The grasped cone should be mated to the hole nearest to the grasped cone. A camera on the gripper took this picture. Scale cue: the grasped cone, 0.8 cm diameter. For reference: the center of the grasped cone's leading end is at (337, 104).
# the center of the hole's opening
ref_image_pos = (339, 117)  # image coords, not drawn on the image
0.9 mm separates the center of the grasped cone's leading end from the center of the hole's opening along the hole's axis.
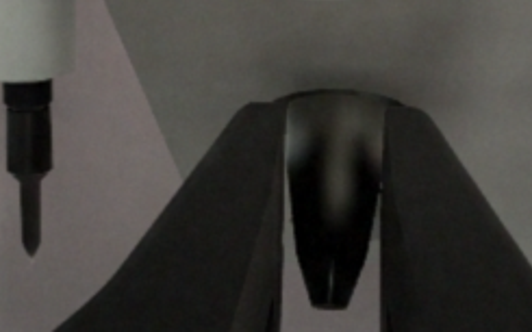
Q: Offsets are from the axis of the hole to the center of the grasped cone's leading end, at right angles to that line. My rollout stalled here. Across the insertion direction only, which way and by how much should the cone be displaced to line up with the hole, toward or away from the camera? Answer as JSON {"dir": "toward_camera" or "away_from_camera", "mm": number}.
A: {"dir": "away_from_camera", "mm": 5}
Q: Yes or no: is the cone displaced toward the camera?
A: Yes
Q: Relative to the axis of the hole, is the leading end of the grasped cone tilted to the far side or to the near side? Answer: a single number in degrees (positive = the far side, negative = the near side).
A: -4.7
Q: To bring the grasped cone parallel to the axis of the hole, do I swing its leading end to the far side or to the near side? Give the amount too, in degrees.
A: Far side, 4.7°
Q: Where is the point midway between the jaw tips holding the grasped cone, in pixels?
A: (333, 165)
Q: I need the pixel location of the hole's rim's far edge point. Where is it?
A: (338, 144)
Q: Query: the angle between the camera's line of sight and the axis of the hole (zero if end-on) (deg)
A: 69.2°
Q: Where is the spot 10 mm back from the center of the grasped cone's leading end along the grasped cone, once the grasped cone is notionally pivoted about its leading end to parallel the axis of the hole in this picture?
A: (332, 226)
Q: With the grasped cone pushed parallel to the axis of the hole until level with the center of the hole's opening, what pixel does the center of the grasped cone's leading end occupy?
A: (337, 94)
